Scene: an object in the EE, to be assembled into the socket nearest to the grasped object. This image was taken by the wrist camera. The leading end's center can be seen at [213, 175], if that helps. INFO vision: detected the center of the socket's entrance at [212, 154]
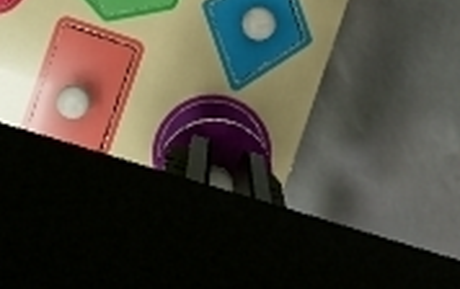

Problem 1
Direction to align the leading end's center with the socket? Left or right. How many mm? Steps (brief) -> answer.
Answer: Leading end at [213, 175], socket at [212, 154]
Gap along the axis ≈ 26.5 mm
Pushed straight in, it lands at [210, 159]
Its miss has a component of 1.9 px left
Scale that way ≈ 2.43 px/mm
Offset = 1.9 / 2.43 = 0.8 mm
Answer: right, 0.8 mm

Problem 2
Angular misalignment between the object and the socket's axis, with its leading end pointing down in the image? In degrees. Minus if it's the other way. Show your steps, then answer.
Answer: Leading end at [213, 175]
10 mm back along its center line: [214, 185]
If it were straight, that would be at [215, 182]
The difference has a component of 2.3 px down in the image
At about 2.88 px/mm, that's 2.3 / 2.88 = 0.8 mm
Its back end leans asin(0.8 / 10) = 5° that way, so its leading end points up in the image
Answer: -5
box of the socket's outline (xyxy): [159, 101, 264, 206]
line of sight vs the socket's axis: 13 degrees
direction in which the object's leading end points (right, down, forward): [-0.04, -0.08, 1.00]
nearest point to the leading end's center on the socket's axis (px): [216, 169]
